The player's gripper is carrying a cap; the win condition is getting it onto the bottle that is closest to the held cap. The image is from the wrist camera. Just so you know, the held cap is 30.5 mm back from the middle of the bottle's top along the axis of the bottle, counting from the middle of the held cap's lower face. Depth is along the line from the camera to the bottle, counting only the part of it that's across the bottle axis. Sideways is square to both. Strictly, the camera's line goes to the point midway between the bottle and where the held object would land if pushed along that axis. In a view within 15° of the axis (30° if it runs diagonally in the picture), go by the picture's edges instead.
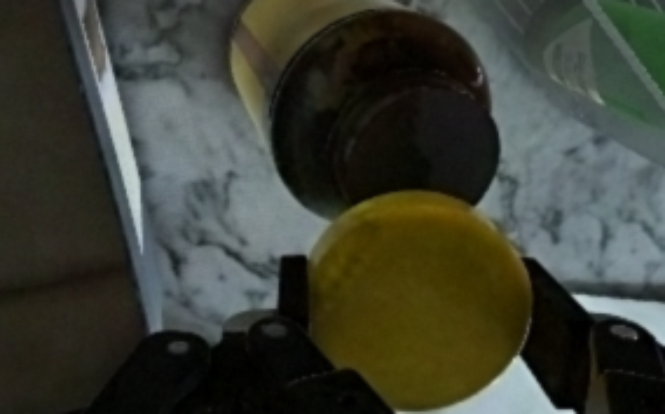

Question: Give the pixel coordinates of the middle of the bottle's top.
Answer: [425, 168]
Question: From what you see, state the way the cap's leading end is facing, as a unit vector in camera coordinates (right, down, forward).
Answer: [0.03, -0.28, 0.96]
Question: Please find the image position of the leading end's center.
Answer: [407, 290]
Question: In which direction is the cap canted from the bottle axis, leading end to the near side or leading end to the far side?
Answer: Far side
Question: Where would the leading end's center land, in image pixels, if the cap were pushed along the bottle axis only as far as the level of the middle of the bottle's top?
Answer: [369, 232]
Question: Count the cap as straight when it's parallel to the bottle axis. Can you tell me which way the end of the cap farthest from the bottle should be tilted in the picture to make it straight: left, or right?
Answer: Right
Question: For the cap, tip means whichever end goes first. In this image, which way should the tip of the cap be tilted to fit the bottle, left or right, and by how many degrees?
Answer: Left, 5 degrees
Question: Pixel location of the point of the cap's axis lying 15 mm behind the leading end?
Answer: [417, 319]
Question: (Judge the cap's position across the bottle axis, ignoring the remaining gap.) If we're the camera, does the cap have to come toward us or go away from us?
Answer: toward us
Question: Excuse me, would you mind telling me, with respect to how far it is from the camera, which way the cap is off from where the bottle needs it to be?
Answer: Too far from the camera
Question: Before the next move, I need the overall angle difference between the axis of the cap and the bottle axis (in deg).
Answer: 16°
